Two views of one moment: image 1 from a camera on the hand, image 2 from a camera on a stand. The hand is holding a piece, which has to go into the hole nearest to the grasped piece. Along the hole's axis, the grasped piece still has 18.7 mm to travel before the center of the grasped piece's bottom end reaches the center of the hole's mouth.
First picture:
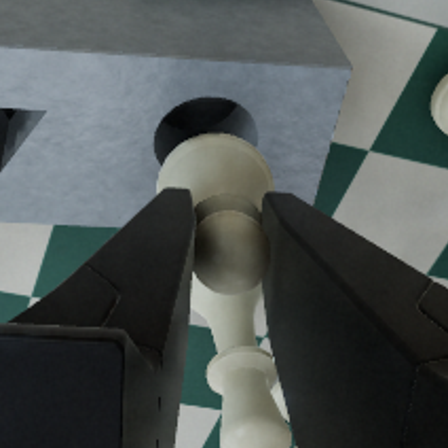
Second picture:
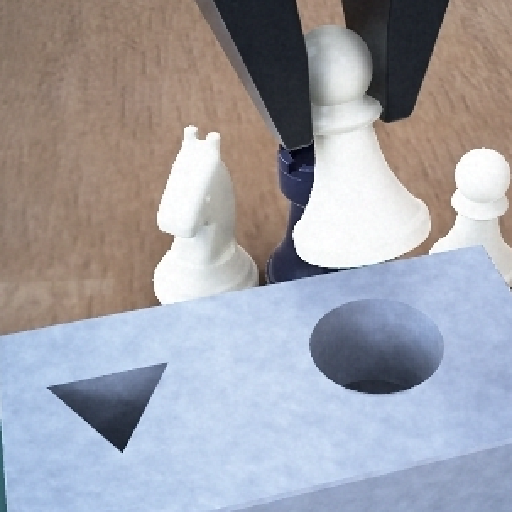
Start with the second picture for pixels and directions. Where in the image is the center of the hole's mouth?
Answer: [376, 344]
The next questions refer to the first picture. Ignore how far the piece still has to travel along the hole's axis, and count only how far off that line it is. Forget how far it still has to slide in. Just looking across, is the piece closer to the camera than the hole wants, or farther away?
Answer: closer
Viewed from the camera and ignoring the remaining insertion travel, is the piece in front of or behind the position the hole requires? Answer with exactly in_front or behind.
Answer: in_front
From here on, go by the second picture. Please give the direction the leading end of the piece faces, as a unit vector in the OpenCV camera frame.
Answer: [0.17, 0.90, 0.40]
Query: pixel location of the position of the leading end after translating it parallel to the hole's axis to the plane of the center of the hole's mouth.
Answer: [361, 331]
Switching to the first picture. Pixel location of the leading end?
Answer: [214, 186]
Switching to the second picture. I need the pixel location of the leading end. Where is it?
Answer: [364, 241]
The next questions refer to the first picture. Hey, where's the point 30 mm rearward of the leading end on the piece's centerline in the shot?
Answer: [231, 263]
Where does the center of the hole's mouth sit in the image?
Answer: [205, 141]
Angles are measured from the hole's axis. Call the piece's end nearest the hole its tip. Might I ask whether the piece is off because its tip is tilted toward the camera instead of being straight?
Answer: No
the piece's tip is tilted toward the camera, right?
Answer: no
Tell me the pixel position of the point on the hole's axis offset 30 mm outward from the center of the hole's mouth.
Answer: [229, 246]
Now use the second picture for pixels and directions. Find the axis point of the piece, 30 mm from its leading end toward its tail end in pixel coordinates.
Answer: [326, 44]
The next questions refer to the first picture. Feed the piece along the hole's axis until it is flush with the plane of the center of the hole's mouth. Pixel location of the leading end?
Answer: [201, 127]
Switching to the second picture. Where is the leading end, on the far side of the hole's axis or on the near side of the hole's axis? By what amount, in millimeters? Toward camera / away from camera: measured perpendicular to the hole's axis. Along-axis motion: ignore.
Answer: Far side, 3 mm
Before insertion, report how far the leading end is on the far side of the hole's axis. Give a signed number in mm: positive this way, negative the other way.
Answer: +3
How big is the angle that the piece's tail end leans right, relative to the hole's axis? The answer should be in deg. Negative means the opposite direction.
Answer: -12
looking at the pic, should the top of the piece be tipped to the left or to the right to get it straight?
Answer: right
